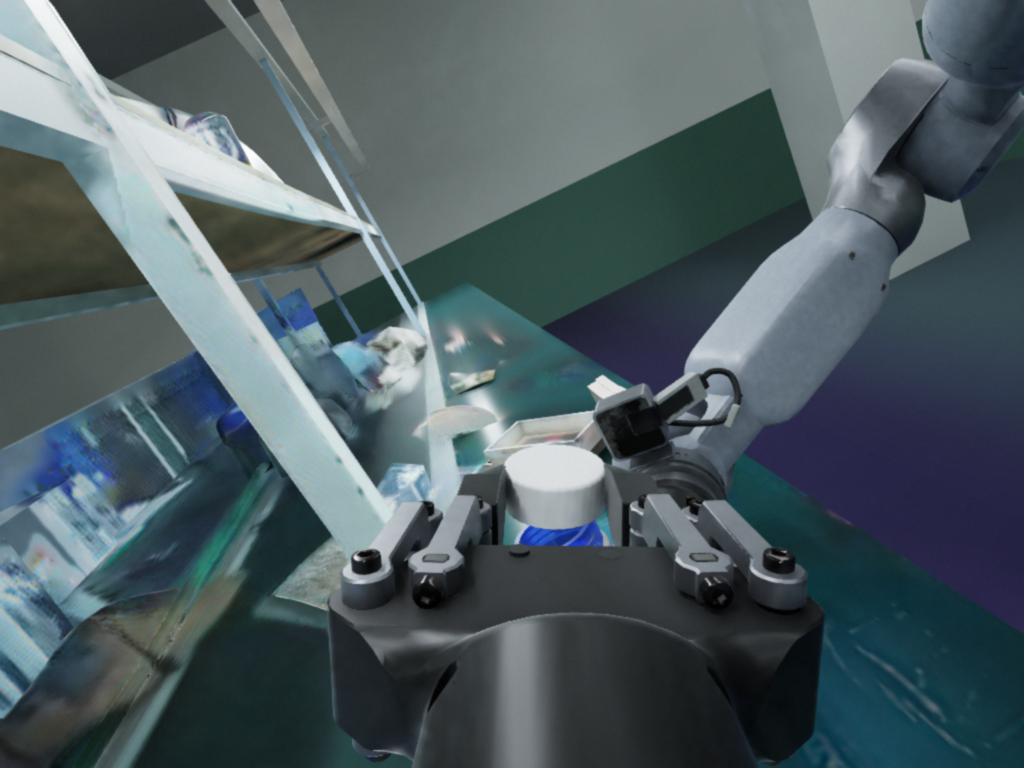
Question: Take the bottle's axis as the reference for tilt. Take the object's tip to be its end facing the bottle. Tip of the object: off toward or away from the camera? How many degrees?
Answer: Away, 6.7°
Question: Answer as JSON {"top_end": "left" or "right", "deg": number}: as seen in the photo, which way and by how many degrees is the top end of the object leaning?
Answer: {"top_end": "right", "deg": 23.0}
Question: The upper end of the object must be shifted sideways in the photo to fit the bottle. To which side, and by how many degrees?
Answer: Left, 23.0°
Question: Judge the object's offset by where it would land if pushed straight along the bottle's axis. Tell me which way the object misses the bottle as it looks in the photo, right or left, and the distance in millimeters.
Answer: Right, 5.3 millimeters
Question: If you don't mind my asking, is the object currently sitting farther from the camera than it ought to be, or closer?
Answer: farther
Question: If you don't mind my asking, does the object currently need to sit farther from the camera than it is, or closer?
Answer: closer
